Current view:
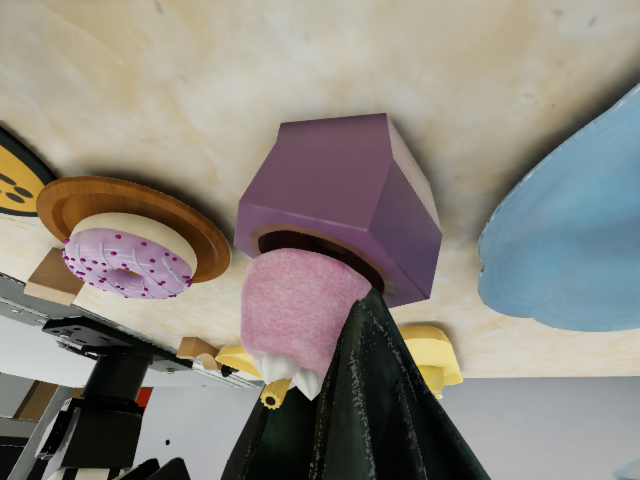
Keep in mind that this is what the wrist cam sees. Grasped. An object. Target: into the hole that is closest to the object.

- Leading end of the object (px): (312, 284)
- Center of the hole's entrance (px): (319, 269)
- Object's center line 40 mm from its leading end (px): (283, 386)
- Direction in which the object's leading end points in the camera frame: [0.23, -0.78, 0.57]
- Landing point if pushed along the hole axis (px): (319, 266)
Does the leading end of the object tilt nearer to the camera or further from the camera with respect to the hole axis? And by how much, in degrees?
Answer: Further, 9°
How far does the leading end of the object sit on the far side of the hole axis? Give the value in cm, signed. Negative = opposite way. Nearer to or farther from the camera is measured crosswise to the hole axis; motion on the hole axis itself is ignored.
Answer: -0.32
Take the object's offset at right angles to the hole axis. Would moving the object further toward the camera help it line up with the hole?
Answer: No
